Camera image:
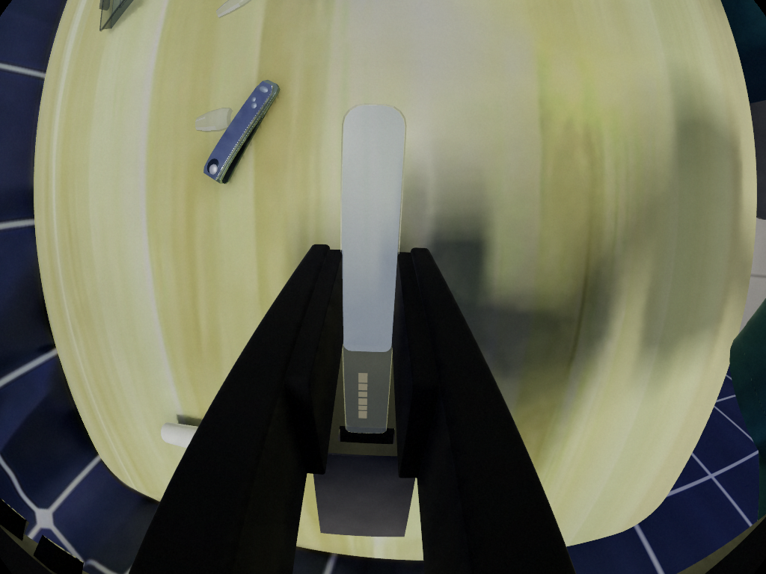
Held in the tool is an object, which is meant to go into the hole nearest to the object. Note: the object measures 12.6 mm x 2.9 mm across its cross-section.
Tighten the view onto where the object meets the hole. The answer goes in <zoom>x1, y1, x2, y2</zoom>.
<zoom>260, 240, 480, 460</zoom>
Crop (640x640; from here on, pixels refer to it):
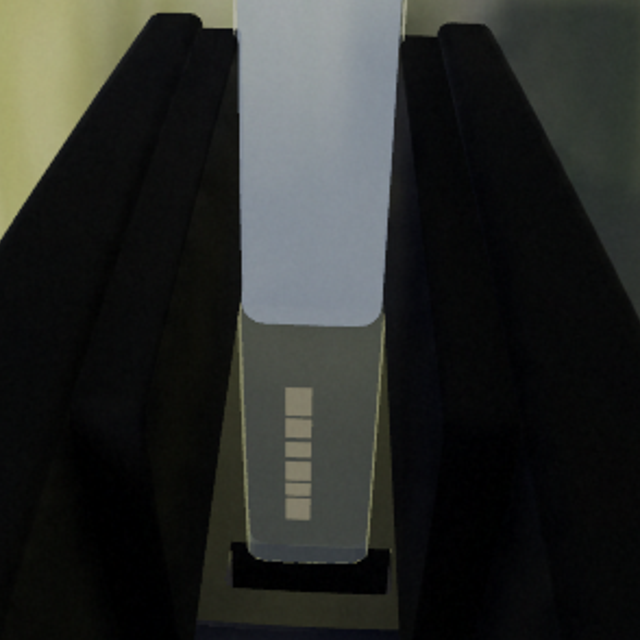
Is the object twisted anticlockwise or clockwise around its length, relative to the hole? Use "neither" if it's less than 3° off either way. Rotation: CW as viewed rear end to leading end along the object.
neither
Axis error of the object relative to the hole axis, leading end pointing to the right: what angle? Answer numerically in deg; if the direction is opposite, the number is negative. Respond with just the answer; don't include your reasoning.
1
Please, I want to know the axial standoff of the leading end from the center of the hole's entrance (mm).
0.7 mm
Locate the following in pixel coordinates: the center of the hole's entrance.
(309, 568)
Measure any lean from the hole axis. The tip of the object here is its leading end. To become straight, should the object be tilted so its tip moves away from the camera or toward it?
It should be tilted so its tip moves toward the camera.
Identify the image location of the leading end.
(307, 554)
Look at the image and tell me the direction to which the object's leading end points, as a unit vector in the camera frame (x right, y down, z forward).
[-0.04, 0.91, 0.42]
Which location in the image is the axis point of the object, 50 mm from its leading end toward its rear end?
(316, 130)
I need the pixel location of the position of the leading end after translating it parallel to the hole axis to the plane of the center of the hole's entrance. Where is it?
(307, 559)
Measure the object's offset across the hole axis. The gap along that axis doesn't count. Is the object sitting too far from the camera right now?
Yes
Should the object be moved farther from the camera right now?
No
